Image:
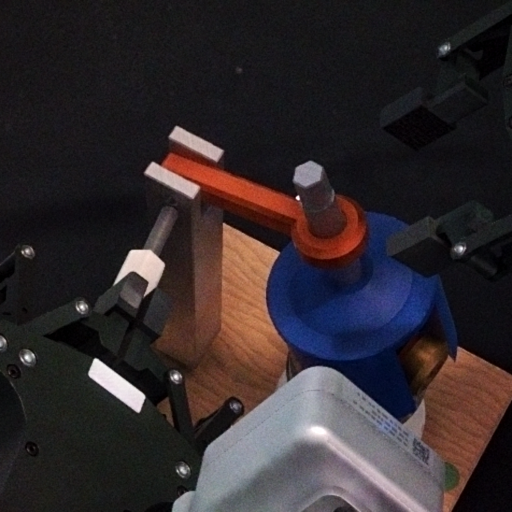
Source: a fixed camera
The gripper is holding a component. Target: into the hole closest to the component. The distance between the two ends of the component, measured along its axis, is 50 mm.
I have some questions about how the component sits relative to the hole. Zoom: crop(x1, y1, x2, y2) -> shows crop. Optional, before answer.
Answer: crop(110, 180, 220, 290)
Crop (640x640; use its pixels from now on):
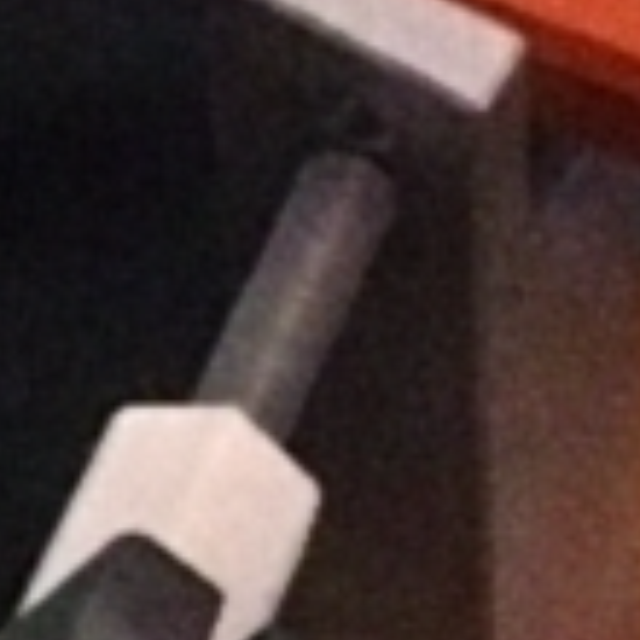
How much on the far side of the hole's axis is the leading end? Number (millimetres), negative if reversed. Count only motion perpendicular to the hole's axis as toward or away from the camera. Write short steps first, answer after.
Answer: Leading end at (352,181), hole at (340,110)
Gap along the axis ≈ 3.0 mm
Pushed straight in, it lands at (378,142)
Its miss has a component of 5.7 px further from the camera
Scale that way ≈ 6.09 px/mm
Offset = 5.7 / 6.09 = 0.9 mm
Answer: 0.9
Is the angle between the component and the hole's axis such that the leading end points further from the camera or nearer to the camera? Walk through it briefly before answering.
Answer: If it were straight, the component would be seen about 69° from end-on
It's seen about 44° from end-on
Its tail end leans 69 - 44 = 25° nearer to the camera, so its leading end points further from the camera
Answer: Further
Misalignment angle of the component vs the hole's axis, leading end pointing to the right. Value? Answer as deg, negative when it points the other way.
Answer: -6
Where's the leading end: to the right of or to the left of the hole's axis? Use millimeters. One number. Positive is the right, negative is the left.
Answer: 3.0
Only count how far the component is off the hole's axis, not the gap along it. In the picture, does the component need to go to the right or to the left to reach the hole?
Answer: It needs to go to the left.
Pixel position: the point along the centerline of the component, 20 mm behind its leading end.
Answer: (251,393)
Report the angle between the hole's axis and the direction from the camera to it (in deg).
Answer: 68
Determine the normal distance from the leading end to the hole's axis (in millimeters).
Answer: 3.2
